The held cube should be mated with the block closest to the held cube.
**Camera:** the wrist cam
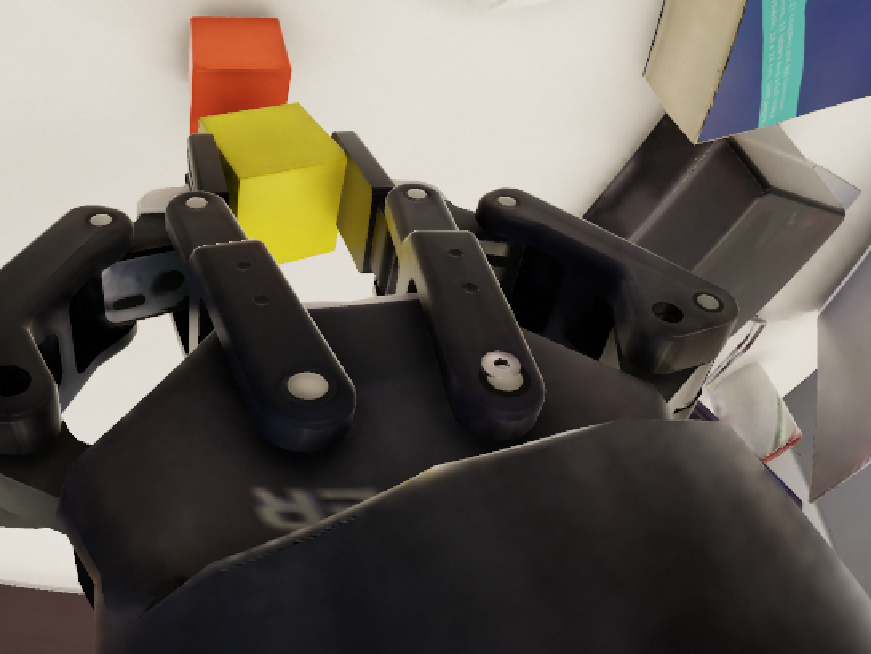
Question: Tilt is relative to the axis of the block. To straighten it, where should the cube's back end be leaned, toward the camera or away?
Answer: It should be leaned away from the camera.
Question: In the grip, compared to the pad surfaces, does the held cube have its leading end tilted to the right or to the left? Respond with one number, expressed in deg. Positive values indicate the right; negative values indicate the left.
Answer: -14
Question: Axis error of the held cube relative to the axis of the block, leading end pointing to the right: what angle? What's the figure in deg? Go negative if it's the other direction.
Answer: -17
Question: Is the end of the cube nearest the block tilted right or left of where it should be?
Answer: left
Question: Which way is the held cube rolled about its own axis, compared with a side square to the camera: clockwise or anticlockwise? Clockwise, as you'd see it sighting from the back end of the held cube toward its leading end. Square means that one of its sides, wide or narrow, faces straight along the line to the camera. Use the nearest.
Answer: Clockwise
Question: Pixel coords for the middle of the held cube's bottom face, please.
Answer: (247, 155)
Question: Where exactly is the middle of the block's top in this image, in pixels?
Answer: (239, 108)
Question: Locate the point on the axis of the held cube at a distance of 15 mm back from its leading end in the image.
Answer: (268, 185)
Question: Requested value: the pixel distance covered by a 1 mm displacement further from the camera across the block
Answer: 2.5
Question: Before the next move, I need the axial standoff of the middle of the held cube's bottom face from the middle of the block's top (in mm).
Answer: 21
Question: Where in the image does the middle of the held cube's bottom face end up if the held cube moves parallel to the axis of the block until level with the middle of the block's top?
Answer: (240, 108)
